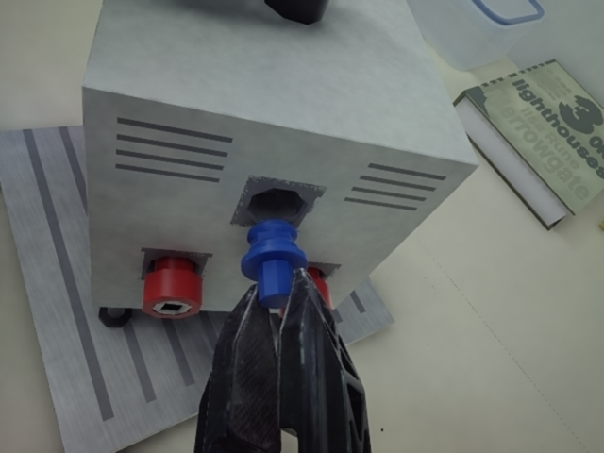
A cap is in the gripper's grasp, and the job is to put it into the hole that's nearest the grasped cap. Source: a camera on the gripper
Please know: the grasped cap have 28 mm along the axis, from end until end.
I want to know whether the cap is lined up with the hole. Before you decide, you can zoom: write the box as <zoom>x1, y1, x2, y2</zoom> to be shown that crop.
<zoom>200, 150, 360, 310</zoom>
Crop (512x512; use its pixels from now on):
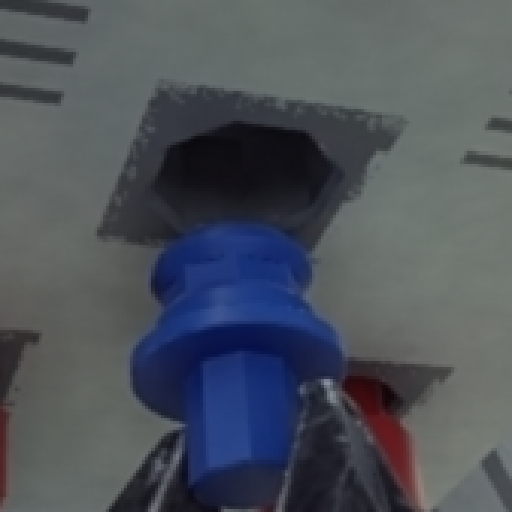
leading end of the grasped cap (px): (230, 259)
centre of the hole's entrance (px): (242, 183)
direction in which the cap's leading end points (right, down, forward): [-0.10, -0.82, 0.56]
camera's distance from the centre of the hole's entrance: 15.1 cm
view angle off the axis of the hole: 54°
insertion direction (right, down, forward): [-0.11, -0.83, 0.55]
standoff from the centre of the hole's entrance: 3.9 mm
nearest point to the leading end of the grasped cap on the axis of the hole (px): (245, 212)
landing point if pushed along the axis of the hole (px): (227, 230)
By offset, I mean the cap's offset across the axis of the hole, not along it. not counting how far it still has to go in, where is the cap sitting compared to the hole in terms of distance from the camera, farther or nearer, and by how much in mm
farther, 8.9 mm
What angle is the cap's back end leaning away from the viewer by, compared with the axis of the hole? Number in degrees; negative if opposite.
-1
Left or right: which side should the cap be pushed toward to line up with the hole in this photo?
right
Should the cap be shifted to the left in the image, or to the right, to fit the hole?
It should be shifted to the right.
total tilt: 1°
